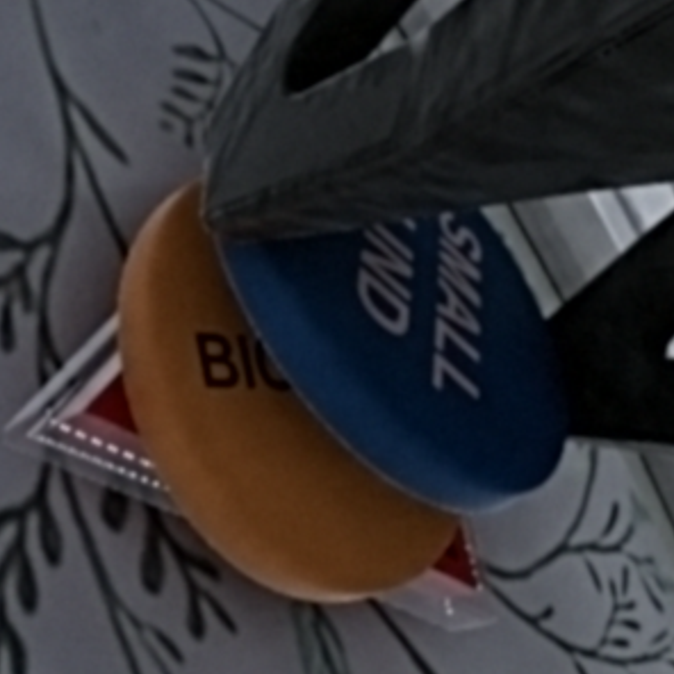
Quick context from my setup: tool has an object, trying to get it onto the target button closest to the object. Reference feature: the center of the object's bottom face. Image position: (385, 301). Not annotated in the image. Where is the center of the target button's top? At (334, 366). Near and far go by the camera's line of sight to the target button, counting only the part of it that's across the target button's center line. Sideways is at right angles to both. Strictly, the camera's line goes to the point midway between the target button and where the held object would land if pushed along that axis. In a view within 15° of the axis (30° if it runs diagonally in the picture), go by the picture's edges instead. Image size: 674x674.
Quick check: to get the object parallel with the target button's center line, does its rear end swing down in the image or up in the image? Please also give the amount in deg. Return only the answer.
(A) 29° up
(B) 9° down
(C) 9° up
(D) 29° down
B

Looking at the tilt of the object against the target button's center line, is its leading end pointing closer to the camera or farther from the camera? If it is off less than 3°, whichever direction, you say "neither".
closer

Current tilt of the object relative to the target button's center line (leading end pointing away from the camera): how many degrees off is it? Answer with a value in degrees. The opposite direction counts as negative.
-8

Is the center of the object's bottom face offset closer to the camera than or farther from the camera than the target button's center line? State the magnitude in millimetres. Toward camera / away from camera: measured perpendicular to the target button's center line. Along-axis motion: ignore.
3.5 mm farther

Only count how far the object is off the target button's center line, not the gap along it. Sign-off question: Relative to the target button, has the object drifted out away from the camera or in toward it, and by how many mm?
Out away from the camera, 3.5 mm

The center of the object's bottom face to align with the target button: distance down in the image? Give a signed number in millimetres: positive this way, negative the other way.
+4.1

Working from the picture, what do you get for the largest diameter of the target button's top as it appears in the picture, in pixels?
457

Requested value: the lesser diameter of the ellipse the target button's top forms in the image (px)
297

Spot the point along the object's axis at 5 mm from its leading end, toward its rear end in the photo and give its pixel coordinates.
(419, 276)

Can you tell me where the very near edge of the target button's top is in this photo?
(179, 440)

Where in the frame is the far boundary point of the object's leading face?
(473, 270)

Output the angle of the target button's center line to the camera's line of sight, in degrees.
50

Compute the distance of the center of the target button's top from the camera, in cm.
12.8 cm

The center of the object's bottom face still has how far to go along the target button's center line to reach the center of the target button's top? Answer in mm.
7.2 mm

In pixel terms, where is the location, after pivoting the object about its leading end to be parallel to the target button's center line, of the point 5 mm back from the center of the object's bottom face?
(420, 285)

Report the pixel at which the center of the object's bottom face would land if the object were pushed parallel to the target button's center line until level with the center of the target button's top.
(336, 323)
